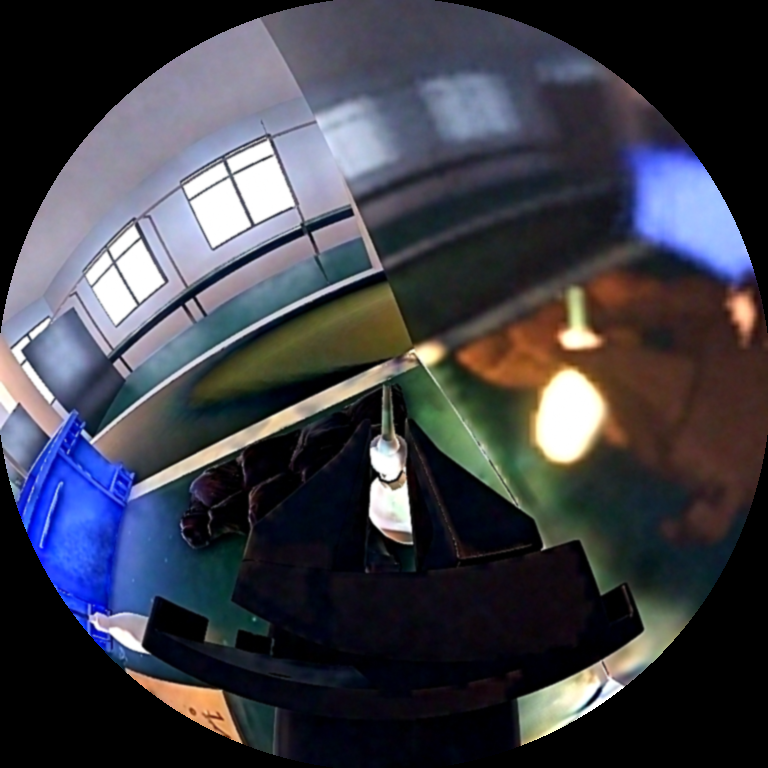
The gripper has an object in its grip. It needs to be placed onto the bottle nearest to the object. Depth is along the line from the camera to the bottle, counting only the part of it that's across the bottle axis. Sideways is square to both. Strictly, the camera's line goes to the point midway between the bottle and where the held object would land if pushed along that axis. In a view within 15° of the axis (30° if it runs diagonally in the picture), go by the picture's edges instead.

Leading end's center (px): (388, 459)
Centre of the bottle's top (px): (389, 471)
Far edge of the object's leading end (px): (381, 445)
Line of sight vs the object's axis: 30 degrees
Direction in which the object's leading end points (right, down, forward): [0.03, 0.72, 0.69]
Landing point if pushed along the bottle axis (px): (390, 462)

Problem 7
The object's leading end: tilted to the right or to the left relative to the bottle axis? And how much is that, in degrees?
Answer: 13 degrees left

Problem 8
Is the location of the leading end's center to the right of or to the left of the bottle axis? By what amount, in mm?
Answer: 2.3 mm right

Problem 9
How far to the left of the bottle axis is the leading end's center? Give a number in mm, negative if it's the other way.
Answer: -2.3

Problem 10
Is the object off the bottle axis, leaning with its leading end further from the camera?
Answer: Yes

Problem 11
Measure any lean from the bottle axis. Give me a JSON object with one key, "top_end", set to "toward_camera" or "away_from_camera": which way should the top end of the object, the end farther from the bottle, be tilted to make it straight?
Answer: {"top_end": "away_from_camera"}

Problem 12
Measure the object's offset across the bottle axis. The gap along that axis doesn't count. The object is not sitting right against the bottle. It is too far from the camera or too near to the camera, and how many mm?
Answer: Too far from the camera, by 4.3 mm.
